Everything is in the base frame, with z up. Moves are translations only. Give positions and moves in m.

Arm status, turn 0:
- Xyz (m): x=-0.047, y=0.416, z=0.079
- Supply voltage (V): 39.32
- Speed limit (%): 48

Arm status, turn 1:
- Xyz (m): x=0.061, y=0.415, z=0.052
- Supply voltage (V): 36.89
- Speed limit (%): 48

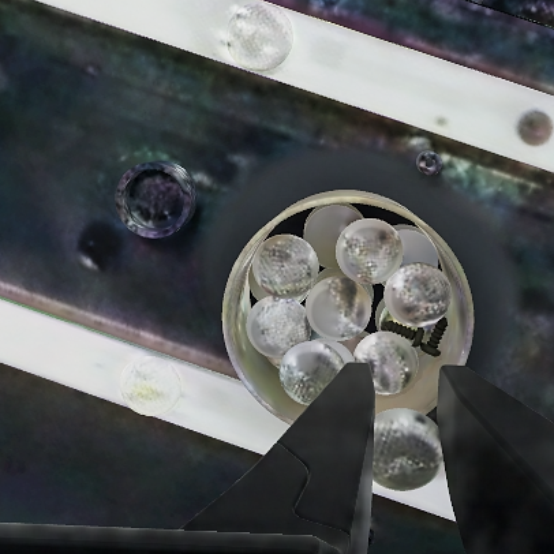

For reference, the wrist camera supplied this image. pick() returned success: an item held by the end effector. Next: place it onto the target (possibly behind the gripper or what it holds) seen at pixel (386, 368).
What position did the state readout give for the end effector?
x=0.061, y=0.415, z=0.052
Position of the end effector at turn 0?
x=-0.047, y=0.416, z=0.079
